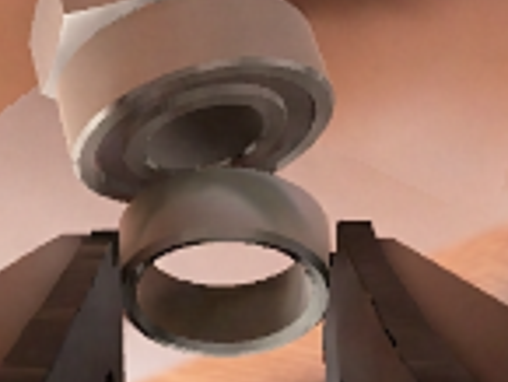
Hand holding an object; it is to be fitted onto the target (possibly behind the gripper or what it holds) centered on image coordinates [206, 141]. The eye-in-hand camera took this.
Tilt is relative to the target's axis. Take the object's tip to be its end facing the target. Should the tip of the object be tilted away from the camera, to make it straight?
No
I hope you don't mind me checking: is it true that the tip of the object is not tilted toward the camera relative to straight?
Yes
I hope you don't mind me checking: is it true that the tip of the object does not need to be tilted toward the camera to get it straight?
No
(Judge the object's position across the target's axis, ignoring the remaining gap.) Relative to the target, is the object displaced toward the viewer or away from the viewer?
Away from the viewer
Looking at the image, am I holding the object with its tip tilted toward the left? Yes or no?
No
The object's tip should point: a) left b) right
a
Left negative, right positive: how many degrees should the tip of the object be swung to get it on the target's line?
-11°
